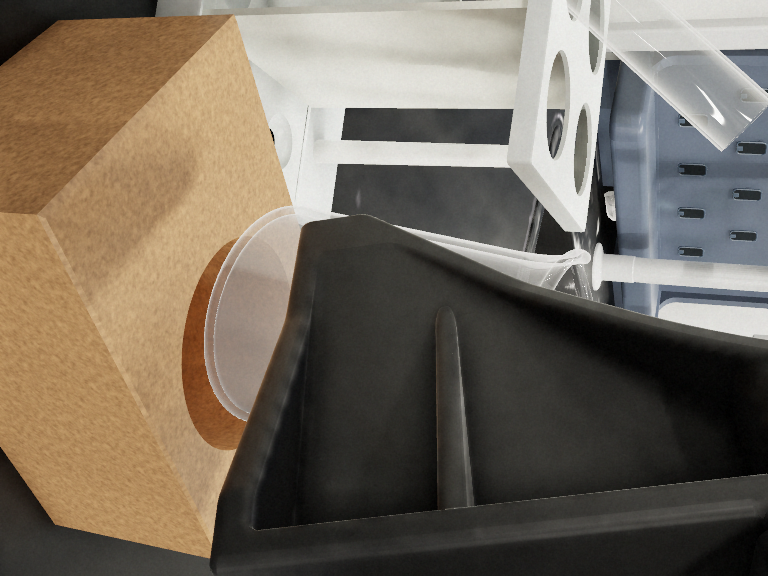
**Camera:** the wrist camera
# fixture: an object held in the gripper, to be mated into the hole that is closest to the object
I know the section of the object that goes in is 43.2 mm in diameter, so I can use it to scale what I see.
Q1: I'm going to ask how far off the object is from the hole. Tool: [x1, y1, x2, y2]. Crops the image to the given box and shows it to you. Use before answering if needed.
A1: [30, 50, 500, 520]
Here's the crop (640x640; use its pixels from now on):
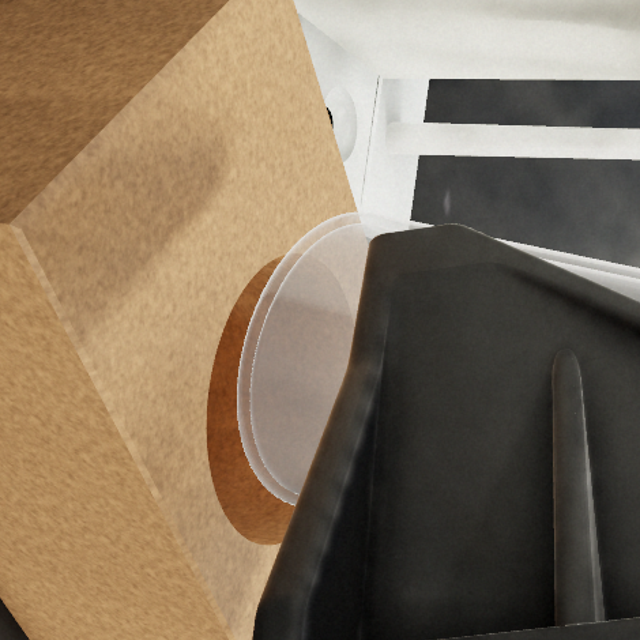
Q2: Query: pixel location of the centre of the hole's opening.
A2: (290, 398)
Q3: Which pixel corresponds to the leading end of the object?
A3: (321, 354)
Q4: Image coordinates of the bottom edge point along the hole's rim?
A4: (273, 545)
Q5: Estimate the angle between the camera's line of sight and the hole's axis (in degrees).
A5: 60.2
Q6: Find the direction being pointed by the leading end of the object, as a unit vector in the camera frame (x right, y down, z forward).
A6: [-0.88, -0.21, 0.43]
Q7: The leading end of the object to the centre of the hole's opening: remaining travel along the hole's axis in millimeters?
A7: 7.1 mm
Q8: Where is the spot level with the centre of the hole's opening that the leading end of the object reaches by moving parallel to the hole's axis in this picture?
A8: (278, 350)
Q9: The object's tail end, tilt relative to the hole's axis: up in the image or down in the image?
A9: down
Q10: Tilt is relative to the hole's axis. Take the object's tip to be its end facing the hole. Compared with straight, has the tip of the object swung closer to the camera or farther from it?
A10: farther
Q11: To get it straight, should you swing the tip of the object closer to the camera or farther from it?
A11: closer
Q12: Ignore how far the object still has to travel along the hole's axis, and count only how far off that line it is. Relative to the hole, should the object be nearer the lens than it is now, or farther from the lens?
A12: Farther
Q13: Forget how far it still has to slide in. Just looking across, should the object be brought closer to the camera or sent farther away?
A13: farther away
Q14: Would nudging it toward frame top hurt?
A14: Yes
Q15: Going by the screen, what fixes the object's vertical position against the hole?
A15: Bring it lower
